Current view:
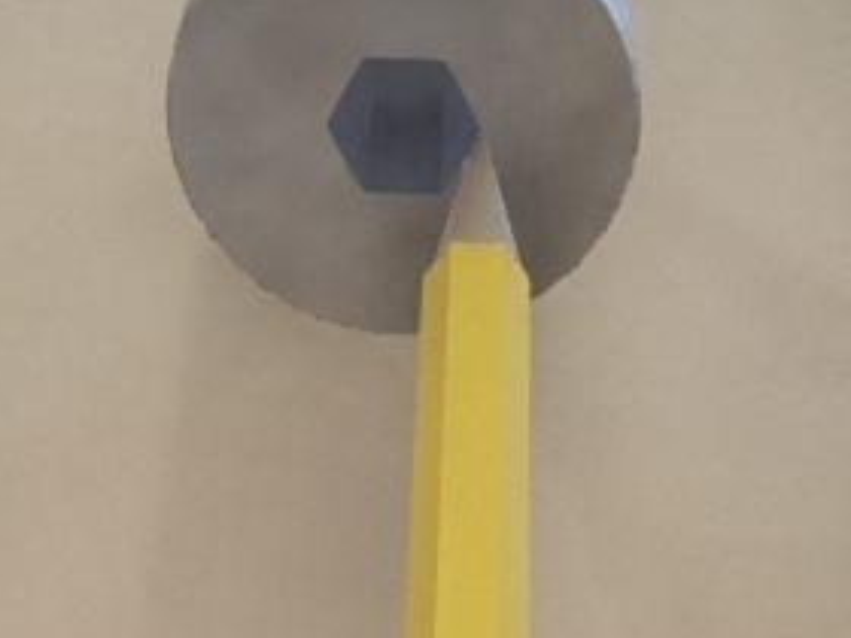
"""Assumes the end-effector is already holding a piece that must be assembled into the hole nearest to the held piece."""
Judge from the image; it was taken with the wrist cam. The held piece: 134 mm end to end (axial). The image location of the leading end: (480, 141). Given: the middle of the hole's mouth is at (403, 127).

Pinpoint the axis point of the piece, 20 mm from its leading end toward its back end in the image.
(475, 315)
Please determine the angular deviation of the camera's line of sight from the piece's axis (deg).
37
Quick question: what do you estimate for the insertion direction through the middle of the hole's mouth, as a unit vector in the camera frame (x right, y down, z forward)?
[0.01, -0.63, 0.77]
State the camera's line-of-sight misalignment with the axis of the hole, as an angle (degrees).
24
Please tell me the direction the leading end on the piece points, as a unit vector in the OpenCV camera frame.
[0.02, -0.79, 0.61]
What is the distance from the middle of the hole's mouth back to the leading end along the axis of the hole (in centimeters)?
0.28
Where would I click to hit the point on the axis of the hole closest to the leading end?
(402, 142)
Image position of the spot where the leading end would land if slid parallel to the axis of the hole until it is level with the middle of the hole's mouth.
(480, 125)
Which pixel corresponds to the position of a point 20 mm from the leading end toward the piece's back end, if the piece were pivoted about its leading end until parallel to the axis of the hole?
(480, 261)
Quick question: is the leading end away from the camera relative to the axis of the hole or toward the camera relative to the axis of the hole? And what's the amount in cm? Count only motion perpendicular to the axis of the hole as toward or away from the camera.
0.04 cm toward
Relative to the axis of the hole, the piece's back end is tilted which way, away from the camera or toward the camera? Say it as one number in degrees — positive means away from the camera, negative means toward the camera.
+13
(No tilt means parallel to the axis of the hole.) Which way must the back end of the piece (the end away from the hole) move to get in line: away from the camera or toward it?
Toward it
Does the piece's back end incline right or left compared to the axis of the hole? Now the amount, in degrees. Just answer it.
0°
